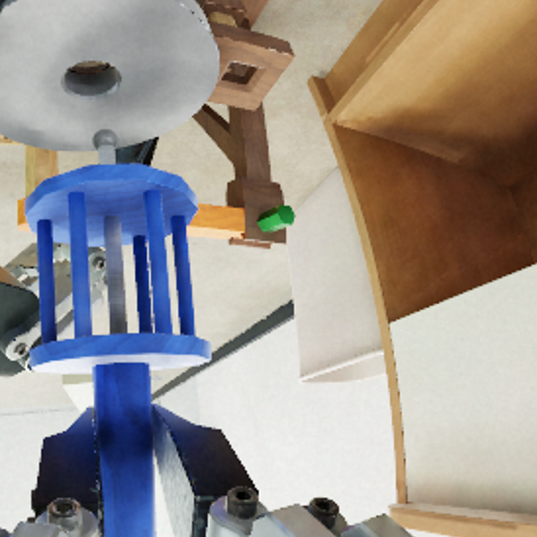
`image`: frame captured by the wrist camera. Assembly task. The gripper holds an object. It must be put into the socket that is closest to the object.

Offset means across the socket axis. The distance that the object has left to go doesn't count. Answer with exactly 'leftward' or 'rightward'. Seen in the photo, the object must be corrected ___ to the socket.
leftward

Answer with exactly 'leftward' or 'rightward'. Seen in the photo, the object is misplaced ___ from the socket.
rightward

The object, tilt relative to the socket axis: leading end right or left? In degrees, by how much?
right, 2 degrees

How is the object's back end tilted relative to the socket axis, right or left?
left

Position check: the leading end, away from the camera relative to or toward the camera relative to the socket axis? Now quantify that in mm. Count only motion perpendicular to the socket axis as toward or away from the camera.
away, 9.4 mm

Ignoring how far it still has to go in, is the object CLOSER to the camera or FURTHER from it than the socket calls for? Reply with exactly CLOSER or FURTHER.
FURTHER

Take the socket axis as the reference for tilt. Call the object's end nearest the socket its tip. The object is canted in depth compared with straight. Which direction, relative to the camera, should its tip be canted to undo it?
Away from the camera

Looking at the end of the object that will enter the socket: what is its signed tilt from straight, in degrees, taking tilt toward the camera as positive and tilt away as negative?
6°

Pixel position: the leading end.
[104, 130]

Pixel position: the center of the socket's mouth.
[91, 80]

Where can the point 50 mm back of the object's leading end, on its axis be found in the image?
[115, 275]

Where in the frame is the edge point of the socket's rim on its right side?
[119, 78]

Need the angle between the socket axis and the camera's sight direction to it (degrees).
44 degrees

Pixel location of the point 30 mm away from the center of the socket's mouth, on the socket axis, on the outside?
[99, 149]

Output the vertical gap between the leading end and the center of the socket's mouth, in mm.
15.0 mm

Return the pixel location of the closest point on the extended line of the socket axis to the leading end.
[95, 112]

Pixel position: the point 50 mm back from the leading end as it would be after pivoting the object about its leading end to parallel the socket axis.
[120, 269]

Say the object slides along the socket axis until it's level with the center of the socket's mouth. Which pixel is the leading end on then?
[100, 98]

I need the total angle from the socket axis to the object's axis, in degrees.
6 degrees
